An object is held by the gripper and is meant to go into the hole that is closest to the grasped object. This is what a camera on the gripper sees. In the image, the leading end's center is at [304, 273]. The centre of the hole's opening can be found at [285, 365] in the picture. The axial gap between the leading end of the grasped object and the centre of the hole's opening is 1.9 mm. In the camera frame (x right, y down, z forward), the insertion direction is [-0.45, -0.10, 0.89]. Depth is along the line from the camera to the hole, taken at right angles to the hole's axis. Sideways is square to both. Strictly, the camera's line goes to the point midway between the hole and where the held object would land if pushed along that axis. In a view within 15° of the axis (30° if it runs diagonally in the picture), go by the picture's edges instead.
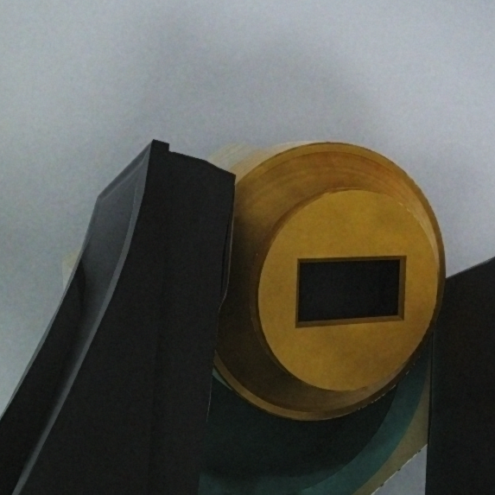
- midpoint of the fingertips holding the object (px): [345, 237]
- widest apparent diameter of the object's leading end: 267 px
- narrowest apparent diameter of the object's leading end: 238 px
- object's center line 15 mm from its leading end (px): [346, 288]
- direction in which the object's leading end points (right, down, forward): [-0.47, -0.06, 0.88]
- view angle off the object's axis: 26 deg
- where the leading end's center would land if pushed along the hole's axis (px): [299, 271]
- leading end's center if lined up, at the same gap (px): [289, 368]
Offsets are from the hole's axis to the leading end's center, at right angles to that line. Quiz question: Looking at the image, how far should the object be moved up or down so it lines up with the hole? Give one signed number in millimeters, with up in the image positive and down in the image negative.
-14.3 mm
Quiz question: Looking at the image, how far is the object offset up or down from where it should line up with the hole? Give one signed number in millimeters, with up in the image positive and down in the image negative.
+14.3 mm
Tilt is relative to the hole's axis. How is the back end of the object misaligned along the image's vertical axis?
Tilted up
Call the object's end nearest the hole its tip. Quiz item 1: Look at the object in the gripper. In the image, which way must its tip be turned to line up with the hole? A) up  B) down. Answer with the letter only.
A
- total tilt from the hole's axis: 2 deg
